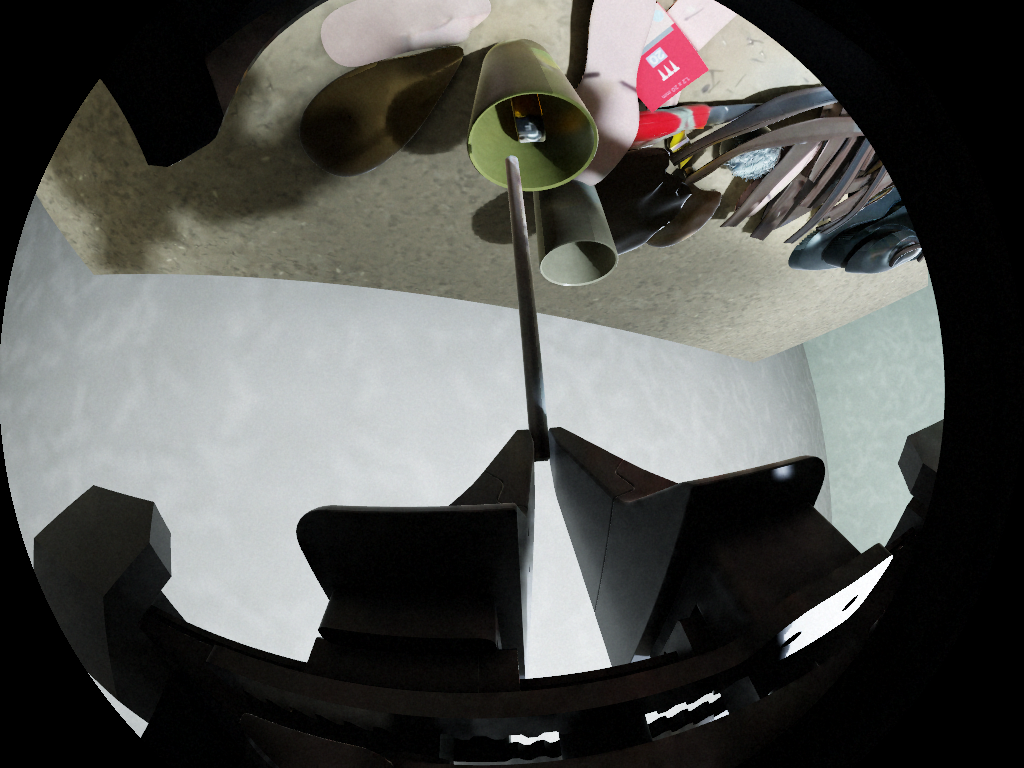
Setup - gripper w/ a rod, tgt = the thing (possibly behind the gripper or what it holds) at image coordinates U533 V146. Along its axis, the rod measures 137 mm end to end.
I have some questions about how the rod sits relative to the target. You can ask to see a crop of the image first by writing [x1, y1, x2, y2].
[340, 0, 650, 310]
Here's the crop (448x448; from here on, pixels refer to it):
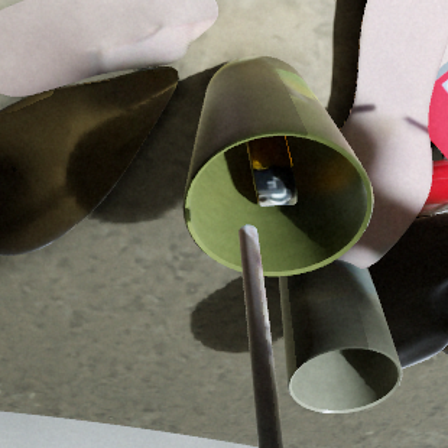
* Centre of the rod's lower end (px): (247, 230)
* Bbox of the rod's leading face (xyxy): [238, 223, 256, 236]
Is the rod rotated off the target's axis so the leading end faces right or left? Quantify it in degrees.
0 degrees
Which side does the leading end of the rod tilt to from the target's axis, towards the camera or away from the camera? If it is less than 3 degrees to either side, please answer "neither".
neither
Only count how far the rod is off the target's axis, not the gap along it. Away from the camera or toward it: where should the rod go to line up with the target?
Away from it
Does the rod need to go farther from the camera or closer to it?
Farther from the camera, by 13.9 mm.
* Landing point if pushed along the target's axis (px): (242, 187)
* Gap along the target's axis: 28.6 mm
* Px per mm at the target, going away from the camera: 2.0
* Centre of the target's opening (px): (279, 211)
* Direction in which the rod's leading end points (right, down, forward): [-0.07, -0.96, 0.27]
